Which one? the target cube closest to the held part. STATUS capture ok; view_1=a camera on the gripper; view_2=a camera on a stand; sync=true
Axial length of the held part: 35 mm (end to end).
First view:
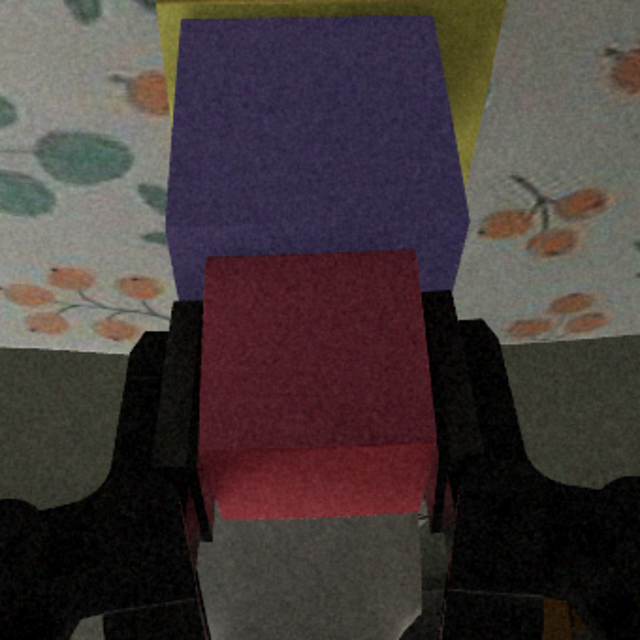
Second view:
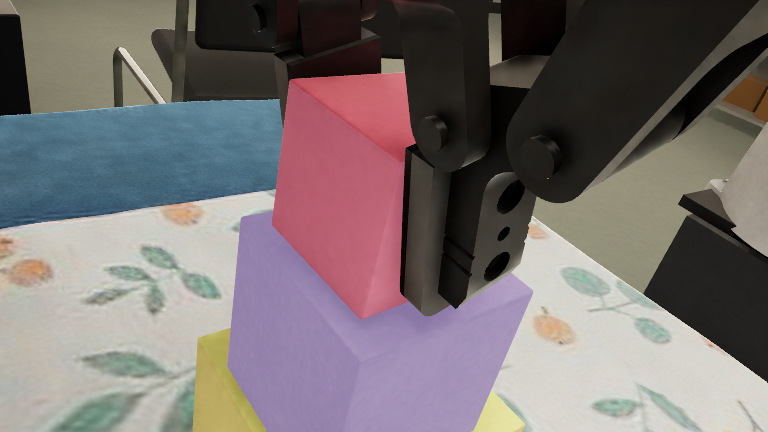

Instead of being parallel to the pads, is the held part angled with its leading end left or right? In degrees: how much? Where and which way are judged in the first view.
0 deg
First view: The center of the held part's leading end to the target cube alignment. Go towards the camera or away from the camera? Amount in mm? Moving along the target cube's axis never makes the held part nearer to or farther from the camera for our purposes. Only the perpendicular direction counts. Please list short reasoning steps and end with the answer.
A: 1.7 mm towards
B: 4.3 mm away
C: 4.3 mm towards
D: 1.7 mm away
The first view: leading end at (312, 304), target cube at (316, 303)
The second view: leading end at (376, 249), target cube at (386, 253)
Let g be the gap along the axis, d the offset away from the first view's camera, and s the offset to the right in the first view
s ≈ -0.6 mm
In the first view it looks 0.1 mm out along the axis: 0.87 g + 0.5 d = 0.1
In the second view it looks -2.5 mm across the axis (right is positive): 0.68 d - 0.74 s = -2.5
Solving: g = 2.6 mm, d = -4.3 mm
So: B
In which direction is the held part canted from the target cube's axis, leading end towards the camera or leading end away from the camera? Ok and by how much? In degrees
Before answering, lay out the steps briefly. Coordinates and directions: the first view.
If it were straight, the held part would be seen about 60° from end-on
It's seen about 60° from end-on
Its rear end leans 60 - 60 = 0°
So: 0 deg
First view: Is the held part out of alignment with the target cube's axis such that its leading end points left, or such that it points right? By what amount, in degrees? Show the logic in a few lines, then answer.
Leading end at (312, 304)
30 mm back along its center line: (318, 461)
If it were straight, that would be at (319, 461)
The difference has a component of 1.4 px left
At about 6.23 px/mm, that's 1.4 / 6.23 = 0.2 mm
Its rear end leans asin(0.2 / 30) = 0° that way
So: 0 deg
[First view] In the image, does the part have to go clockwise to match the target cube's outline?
Yes.
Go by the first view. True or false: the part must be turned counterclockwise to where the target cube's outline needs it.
False
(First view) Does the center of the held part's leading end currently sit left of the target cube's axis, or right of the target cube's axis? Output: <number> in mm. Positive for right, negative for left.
-0.6
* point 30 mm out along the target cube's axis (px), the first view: (323, 455)
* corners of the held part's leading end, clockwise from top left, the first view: (204, 255), (416, 247), (404, 344), (224, 351)
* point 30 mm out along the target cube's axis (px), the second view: (416, 136)
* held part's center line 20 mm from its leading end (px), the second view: (395, 172)
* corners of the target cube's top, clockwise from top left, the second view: (238, 215), (404, 184), (536, 291), (359, 361)
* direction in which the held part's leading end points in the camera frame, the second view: [-0.20, 0.83, 0.52]
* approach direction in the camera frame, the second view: [-0.20, 0.84, 0.51]
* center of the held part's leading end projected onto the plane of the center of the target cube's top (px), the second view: (373, 259)
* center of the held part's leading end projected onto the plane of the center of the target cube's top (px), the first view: (312, 292)
